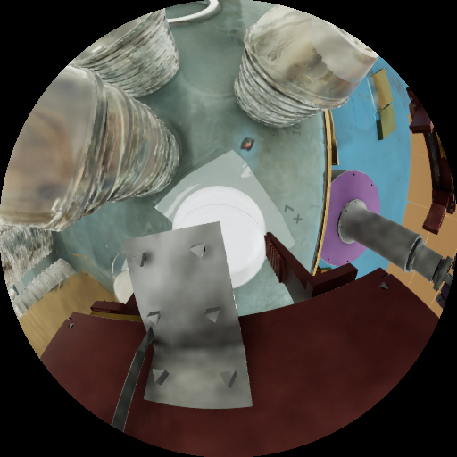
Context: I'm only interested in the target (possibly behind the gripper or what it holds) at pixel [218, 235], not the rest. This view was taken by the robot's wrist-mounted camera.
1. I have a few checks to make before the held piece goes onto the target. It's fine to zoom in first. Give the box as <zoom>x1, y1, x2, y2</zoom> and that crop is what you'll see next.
<zoom>140, 150, 330, 340</zoom>
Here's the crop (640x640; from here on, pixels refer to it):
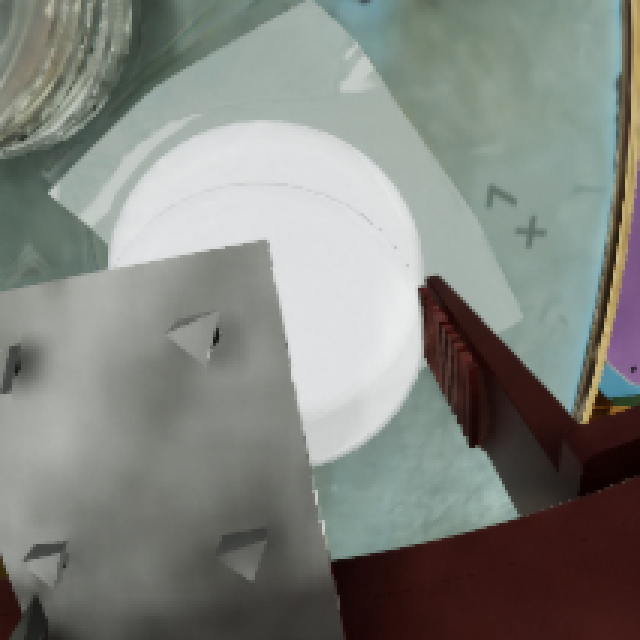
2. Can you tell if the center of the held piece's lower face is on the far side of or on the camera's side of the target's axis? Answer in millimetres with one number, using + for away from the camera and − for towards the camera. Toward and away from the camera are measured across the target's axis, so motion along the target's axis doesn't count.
13.4
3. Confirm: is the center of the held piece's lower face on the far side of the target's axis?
yes
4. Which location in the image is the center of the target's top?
[265, 288]
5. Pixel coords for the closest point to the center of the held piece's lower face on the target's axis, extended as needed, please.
[264, 298]
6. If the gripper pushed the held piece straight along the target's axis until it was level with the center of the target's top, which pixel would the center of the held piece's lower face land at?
[262, 334]
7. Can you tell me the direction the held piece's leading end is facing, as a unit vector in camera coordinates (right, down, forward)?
[-0.05, -0.35, 0.93]
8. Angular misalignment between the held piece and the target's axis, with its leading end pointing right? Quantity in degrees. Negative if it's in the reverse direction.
-1
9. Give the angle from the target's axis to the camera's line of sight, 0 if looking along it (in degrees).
22 degrees
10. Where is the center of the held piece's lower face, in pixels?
[262, 345]
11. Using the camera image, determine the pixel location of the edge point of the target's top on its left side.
[105, 279]
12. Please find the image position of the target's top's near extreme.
[273, 121]
